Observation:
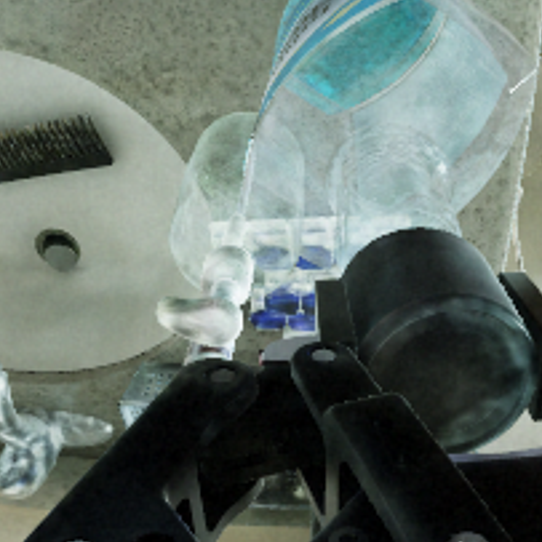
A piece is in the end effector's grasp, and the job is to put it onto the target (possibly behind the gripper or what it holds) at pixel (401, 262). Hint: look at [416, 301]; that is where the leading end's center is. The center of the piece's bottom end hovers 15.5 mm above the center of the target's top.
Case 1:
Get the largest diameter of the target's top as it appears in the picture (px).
124
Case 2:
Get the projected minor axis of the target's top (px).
97
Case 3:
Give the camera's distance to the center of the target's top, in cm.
19.0 cm
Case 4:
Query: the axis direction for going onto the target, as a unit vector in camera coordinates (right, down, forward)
[0.06, -0.61, 0.79]
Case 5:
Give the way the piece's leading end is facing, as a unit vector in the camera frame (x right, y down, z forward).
[0.02, -0.37, 0.93]
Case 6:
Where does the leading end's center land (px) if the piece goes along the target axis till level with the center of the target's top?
[410, 265]
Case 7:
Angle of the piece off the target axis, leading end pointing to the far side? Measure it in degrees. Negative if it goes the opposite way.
+15
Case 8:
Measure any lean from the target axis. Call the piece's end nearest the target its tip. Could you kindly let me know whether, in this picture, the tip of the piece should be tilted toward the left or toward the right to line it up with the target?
The tip should be tilted toward the right.
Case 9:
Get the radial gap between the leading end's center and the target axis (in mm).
3.1
